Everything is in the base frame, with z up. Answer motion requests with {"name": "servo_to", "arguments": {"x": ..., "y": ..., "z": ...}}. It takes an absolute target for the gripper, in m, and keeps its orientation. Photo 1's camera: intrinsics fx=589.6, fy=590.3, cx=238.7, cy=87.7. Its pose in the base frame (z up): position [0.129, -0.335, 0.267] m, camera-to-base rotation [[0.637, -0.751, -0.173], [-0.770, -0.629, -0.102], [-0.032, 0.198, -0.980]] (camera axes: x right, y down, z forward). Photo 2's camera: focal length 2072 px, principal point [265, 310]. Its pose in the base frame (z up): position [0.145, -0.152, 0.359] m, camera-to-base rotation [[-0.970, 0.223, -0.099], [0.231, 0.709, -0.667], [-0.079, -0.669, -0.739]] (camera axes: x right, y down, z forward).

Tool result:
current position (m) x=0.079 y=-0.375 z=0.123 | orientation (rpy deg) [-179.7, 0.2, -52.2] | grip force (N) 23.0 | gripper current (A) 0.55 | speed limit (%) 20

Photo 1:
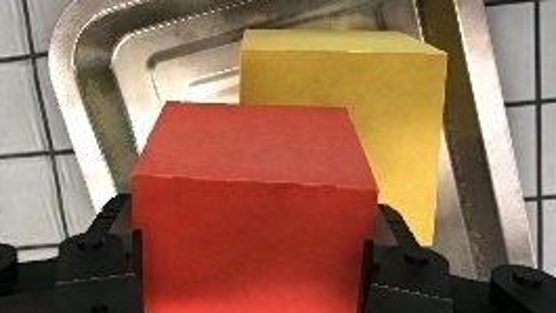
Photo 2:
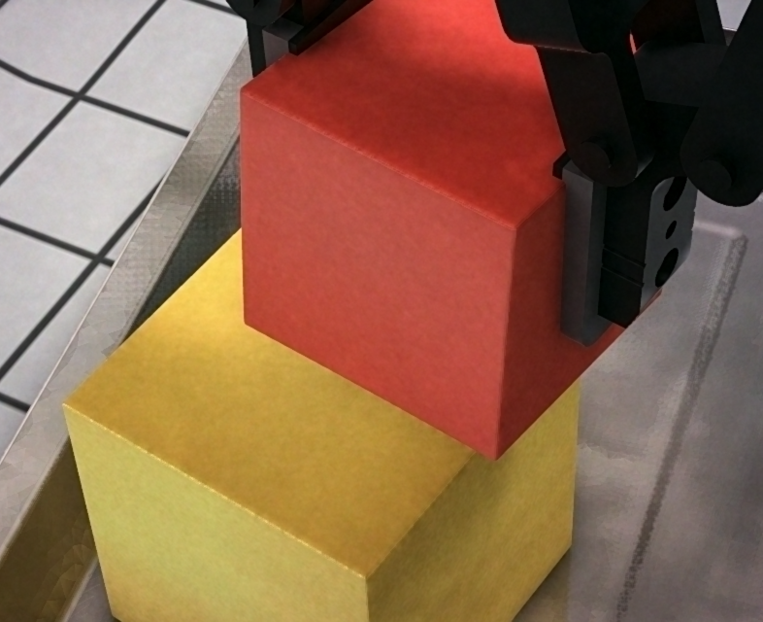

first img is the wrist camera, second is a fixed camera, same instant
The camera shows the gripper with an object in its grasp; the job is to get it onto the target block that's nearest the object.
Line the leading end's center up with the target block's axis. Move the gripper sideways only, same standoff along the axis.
{"name": "servo_to", "arguments": {"x": 0.097, "y": -0.398, "z": 0.123}}
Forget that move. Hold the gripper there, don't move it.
{"name": "servo_to", "arguments": {"x": 0.079, "y": -0.375, "z": 0.123}}
